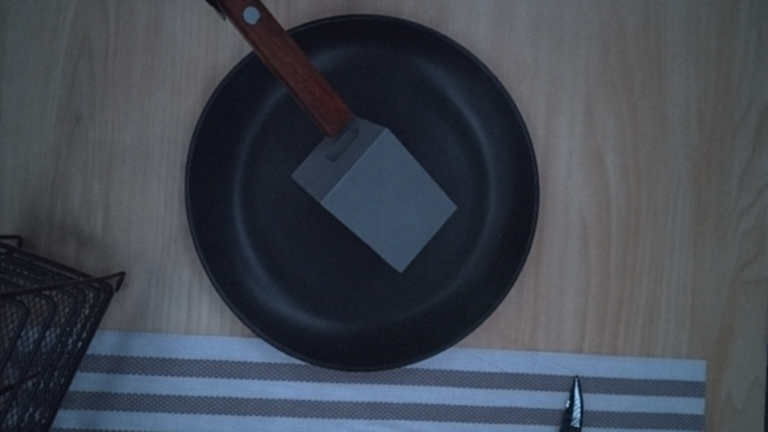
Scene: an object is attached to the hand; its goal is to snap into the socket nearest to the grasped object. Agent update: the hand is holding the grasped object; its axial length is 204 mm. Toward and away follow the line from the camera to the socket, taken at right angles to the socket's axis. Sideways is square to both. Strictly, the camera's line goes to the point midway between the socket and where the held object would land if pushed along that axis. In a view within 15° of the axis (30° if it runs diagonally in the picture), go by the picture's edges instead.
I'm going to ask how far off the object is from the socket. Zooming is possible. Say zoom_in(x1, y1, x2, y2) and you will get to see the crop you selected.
zoom_in(210, 0, 400, 190)
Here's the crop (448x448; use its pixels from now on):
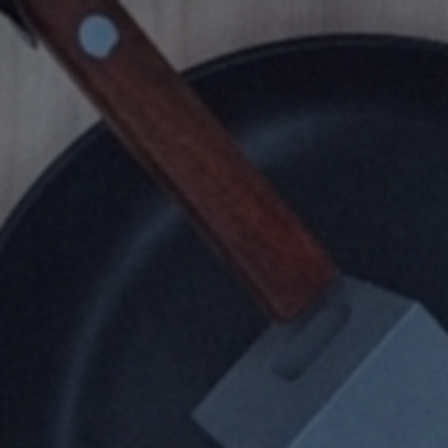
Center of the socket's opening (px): (312, 340)
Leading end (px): (307, 298)
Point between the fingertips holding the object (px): (61, 16)
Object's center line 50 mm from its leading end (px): (138, 92)
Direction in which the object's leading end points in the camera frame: [0.57, 0.65, 0.51]
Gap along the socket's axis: 3.6 mm
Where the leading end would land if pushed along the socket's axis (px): (318, 309)
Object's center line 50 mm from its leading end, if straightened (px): (125, 109)
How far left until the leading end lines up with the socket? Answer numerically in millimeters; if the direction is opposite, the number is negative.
5.3
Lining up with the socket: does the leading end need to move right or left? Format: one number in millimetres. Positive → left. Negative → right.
5.3
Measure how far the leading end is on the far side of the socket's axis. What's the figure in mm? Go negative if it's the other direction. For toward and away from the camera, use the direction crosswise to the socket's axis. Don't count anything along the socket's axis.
8.6
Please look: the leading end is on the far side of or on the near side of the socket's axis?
Far side
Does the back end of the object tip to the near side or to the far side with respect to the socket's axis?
Far side
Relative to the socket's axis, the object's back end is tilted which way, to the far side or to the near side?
Far side
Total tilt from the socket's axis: 6 degrees
